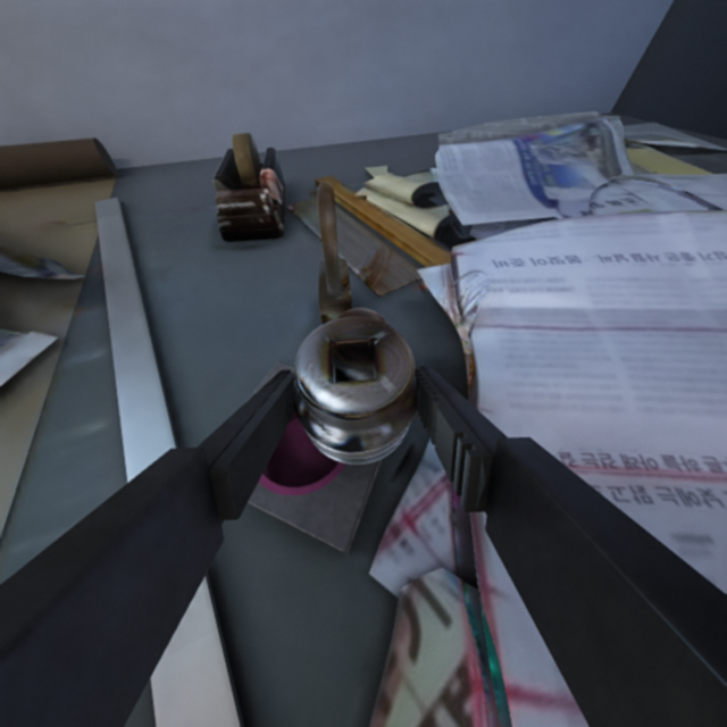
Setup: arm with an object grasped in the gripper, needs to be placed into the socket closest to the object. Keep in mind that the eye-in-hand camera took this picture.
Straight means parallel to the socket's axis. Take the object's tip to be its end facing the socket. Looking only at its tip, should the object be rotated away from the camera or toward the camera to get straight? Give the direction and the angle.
Toward the camera, 4°
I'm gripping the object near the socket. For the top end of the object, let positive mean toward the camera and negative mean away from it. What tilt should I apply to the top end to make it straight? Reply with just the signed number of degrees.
-4
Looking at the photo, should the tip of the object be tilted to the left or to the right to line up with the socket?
To the left.
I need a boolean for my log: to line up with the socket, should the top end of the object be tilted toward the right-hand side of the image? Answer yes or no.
yes
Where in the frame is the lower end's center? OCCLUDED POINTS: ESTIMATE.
(357, 410)
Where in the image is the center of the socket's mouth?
(301, 437)
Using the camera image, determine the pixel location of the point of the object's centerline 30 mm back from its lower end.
(355, 373)
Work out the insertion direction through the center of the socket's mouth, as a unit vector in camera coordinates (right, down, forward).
[-0.01, 0.59, 0.80]
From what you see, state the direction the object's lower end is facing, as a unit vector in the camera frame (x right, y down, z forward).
[0.00, 0.53, 0.85]
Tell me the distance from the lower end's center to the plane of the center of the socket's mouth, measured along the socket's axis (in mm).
25.4 mm
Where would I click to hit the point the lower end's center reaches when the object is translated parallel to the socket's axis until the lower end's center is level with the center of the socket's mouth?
(357, 433)
